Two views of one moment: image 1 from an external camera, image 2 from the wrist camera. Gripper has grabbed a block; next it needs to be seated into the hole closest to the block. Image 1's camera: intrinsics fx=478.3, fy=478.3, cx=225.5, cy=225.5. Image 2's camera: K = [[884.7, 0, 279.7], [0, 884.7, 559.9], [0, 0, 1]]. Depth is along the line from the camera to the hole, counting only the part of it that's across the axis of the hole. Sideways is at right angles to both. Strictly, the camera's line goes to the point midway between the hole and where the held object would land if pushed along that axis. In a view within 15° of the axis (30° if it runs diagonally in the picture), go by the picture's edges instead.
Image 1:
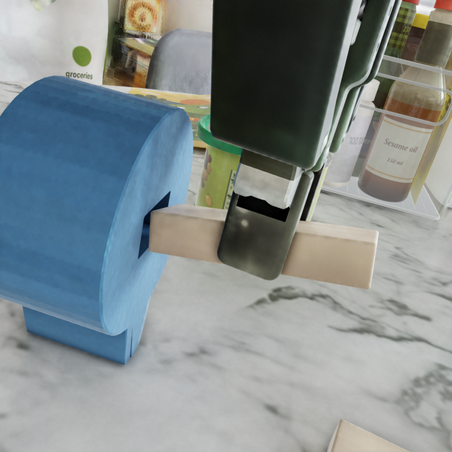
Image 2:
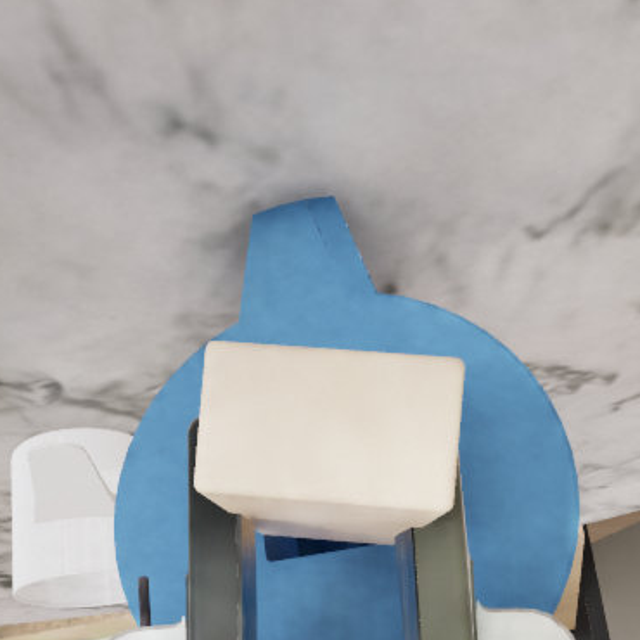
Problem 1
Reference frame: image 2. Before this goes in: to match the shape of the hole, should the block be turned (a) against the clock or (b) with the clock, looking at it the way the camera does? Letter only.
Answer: a
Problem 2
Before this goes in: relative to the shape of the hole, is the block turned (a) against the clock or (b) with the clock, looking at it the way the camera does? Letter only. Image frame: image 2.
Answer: b
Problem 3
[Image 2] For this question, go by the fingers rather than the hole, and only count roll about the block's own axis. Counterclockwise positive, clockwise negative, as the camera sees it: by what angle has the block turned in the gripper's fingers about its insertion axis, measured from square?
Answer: -7°
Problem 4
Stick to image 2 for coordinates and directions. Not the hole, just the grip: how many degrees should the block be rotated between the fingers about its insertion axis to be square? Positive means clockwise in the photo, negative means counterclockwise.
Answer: -7°
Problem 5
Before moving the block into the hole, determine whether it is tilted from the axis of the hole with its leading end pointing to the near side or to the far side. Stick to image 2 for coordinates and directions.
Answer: far side
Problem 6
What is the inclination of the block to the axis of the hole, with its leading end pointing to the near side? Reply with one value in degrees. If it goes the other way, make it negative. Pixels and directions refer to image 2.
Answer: -14
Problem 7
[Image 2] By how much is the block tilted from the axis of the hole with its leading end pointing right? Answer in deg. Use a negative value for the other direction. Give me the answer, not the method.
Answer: -2
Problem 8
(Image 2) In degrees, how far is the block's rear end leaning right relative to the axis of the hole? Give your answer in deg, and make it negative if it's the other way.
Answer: 2
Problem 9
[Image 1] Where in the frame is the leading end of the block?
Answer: [164, 226]
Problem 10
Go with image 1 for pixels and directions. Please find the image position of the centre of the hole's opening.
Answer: [155, 223]
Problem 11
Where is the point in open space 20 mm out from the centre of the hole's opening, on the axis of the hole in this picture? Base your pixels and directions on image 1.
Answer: [205, 238]
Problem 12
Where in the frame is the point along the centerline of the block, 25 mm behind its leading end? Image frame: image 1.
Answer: [227, 235]
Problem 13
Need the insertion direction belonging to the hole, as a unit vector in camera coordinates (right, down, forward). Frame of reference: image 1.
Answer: [-0.95, -0.29, 0.12]
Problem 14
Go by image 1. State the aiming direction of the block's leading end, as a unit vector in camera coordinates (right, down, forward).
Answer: [-0.94, -0.14, 0.31]
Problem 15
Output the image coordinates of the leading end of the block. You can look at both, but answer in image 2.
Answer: [330, 499]
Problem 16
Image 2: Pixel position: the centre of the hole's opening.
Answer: [334, 504]
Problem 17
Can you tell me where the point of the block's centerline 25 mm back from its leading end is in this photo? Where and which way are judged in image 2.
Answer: [330, 483]
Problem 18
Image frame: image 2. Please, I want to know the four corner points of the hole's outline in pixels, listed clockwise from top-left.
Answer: [256, 473], [401, 446], [416, 537], [266, 562]
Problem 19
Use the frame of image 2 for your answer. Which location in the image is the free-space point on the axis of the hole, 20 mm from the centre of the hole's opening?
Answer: [316, 470]
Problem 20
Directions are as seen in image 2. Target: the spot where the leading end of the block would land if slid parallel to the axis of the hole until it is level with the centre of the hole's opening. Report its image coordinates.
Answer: [333, 505]
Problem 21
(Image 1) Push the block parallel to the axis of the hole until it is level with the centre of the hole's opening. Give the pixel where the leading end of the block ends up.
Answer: [155, 223]
